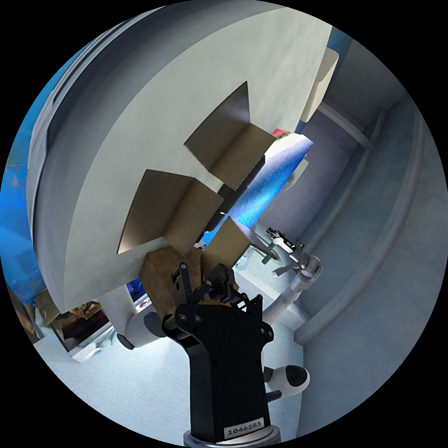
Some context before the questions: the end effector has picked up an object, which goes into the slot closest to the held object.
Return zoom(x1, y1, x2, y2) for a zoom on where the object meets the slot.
zoom(160, 210, 280, 330)
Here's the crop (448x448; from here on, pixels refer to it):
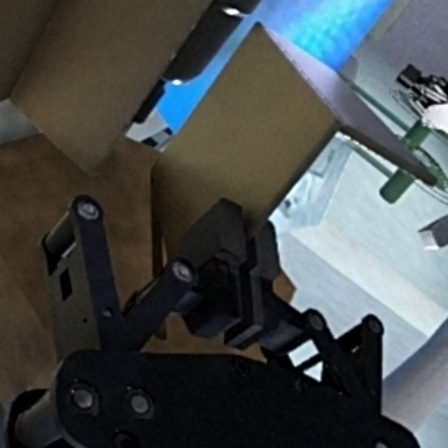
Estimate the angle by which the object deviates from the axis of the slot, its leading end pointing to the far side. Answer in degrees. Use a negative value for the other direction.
-11
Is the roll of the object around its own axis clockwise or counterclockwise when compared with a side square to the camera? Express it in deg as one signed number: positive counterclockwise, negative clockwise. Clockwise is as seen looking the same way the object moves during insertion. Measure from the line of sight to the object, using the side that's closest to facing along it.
26
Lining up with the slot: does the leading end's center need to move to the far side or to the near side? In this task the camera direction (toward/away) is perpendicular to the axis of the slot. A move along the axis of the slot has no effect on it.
far side
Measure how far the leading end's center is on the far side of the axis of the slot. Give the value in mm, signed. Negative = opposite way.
-7
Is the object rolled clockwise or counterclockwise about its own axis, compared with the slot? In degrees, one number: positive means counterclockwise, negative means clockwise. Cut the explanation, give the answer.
-1
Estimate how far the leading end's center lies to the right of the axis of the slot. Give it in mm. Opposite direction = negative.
0
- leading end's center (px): (164, 231)
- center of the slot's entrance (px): (157, 242)
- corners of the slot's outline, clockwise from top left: (150, 165), (160, 169), (167, 341), (154, 337)
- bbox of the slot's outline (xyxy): [150, 165, 167, 341]
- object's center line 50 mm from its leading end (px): (253, 113)
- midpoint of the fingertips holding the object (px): (227, 222)
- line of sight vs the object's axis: 62 degrees
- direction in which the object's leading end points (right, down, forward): [-0.57, 0.80, 0.17]
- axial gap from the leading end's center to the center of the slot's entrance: 11 mm
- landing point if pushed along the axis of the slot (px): (148, 251)
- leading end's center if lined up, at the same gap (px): (172, 222)
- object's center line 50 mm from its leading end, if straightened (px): (249, 124)
